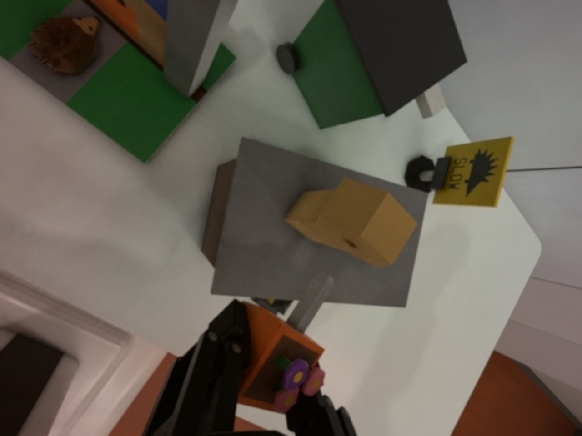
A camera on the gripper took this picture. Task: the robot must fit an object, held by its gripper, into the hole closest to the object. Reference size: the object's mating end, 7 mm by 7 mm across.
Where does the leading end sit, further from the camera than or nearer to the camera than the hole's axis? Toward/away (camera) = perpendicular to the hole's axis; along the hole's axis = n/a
Nearer

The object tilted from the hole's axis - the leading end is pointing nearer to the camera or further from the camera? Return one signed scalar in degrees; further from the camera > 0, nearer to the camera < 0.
2

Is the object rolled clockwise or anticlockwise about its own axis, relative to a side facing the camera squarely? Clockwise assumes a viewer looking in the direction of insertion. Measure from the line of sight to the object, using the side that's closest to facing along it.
Anticlockwise

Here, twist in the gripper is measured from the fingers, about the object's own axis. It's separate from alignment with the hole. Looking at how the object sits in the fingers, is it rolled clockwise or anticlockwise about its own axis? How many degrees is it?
Unclear from this view: probably between 31° clockwise and 0°. I'd look again from closer, or from another side.

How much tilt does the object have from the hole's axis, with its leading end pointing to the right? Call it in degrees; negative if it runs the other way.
0

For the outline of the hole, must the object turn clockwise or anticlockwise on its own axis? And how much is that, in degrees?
Unclear from this view: somewhere between 8° anticlockwise and 39° anticlockwise. I'd look again from closer, or from another side.
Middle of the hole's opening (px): (349, 243)
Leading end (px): (328, 274)
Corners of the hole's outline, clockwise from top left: (339, 237), (349, 239), (359, 249), (349, 246)
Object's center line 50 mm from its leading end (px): (264, 373)
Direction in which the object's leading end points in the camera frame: [0.57, -0.79, 0.22]

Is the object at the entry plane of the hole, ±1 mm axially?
No
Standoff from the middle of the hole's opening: 22 mm
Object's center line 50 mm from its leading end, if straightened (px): (264, 372)
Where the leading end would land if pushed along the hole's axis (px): (354, 236)
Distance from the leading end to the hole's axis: 17 mm
